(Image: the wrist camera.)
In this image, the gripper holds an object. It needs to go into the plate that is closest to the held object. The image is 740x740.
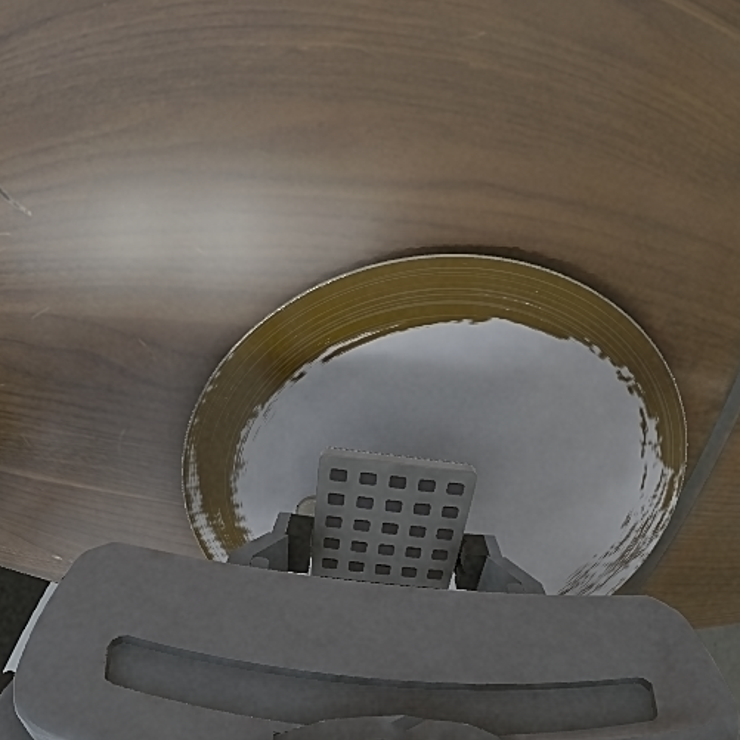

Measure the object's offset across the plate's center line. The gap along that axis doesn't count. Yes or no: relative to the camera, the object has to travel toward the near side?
No

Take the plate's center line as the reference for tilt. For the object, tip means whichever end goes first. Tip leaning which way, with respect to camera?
Away from the camera.

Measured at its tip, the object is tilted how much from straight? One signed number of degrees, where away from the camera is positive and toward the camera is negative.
+10°

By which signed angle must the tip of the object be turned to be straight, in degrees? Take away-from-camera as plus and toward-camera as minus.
-10°

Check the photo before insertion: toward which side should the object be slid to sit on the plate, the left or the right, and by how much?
The right, 27.2 mm

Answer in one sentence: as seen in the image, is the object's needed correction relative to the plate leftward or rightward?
Its needed correction is rightward.

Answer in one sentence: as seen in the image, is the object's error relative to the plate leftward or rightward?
Its error is leftward.
